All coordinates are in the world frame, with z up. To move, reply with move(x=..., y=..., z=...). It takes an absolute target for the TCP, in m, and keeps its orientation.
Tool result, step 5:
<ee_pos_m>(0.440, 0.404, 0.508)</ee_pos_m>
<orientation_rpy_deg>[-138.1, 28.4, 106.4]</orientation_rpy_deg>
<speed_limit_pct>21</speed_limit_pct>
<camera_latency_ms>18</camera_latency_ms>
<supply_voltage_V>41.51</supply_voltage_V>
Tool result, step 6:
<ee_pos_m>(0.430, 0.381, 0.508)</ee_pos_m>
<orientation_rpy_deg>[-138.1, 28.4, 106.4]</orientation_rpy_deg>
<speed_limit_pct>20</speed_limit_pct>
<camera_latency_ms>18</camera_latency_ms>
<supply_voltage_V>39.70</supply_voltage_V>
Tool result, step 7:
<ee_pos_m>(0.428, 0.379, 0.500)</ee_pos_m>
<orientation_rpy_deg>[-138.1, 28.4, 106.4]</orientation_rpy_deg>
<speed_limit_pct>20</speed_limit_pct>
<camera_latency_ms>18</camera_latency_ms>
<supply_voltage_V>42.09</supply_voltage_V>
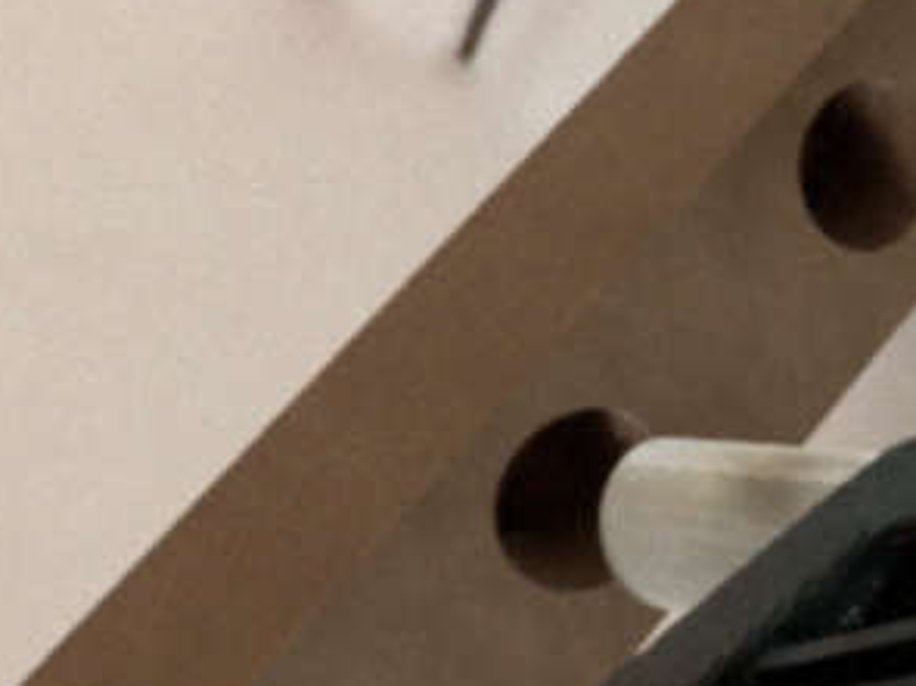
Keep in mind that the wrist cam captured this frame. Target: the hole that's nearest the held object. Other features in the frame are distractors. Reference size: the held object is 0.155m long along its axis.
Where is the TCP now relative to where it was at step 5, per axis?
(-0.012, -0.025, -0.008)
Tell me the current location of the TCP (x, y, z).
(0.428, 0.379, 0.500)
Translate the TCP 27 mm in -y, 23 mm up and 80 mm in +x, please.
move(x=0.508, y=0.352, z=0.523)
